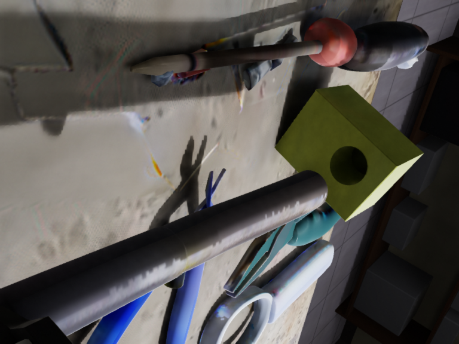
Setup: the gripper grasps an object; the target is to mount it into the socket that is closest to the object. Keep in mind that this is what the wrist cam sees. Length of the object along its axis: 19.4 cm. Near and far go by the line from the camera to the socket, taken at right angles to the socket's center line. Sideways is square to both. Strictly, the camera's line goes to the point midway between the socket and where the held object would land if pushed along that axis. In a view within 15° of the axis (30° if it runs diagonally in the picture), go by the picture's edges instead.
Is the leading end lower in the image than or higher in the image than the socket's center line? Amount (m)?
lower, 0.003 m
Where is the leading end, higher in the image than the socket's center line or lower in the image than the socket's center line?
lower
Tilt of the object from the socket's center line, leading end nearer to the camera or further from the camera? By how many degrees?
nearer, 1°
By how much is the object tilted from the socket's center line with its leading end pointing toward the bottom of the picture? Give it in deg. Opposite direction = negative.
0
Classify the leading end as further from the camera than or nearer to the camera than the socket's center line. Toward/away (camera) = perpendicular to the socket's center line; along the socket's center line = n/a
further
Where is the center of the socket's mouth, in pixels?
[347, 165]
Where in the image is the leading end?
[310, 189]
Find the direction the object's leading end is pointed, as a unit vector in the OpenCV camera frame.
[0.64, -0.21, 0.74]
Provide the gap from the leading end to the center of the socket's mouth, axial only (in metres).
0.034 m
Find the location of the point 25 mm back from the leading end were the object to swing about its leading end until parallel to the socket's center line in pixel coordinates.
[279, 202]
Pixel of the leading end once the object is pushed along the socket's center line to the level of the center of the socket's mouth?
[344, 173]
